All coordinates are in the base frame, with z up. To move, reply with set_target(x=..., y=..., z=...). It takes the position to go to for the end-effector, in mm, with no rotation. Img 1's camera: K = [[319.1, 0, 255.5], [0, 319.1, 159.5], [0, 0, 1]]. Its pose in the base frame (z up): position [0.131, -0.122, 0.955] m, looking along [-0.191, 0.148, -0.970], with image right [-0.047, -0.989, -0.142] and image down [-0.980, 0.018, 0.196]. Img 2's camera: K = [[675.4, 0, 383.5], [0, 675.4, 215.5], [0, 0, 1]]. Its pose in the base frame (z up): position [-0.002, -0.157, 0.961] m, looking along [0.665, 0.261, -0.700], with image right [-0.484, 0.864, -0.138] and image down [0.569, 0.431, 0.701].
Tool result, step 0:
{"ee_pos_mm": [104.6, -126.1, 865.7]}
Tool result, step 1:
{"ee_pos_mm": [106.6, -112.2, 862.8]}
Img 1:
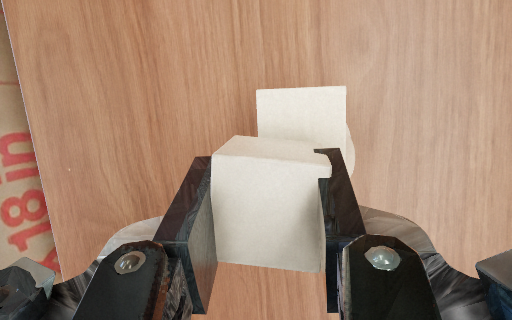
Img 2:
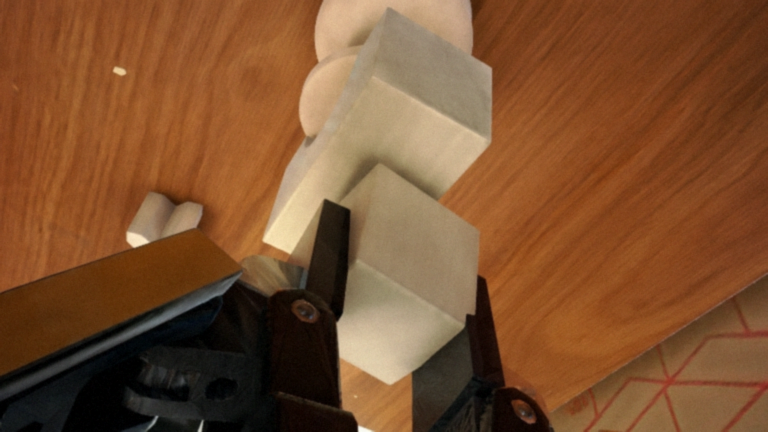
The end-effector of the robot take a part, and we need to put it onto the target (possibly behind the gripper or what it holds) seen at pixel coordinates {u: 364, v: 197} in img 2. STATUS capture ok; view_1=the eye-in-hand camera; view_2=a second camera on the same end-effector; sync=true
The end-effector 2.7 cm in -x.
set_target(x=79.6, y=-112.2, z=862.8)
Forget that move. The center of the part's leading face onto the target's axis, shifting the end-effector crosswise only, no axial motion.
set_target(x=106.2, y=-121.2, z=862.8)
